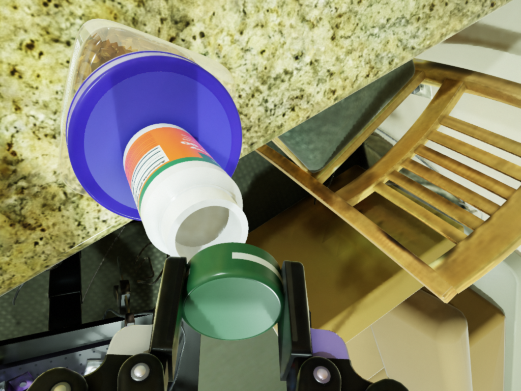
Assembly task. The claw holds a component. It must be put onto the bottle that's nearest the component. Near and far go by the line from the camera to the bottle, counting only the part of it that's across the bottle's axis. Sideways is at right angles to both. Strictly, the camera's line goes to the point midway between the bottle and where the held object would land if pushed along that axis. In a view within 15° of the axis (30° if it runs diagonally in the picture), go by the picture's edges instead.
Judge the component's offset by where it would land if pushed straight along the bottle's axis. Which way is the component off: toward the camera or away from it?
Away from the camera, 2.8 mm.

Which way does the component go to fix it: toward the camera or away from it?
Toward the camera, 2.8 mm.

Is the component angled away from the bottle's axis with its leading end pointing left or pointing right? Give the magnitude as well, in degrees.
Right, 23°

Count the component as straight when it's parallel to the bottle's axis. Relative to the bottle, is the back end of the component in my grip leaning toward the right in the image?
No
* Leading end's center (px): [232, 279]
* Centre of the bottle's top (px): [209, 236]
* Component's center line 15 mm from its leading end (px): [232, 310]
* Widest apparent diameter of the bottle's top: 85 px
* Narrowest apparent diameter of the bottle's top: 68 px
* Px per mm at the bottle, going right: 2.3
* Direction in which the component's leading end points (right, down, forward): [-0.05, -0.57, 0.82]
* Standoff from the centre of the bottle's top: 28.2 mm
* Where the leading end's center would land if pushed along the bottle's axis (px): [210, 242]
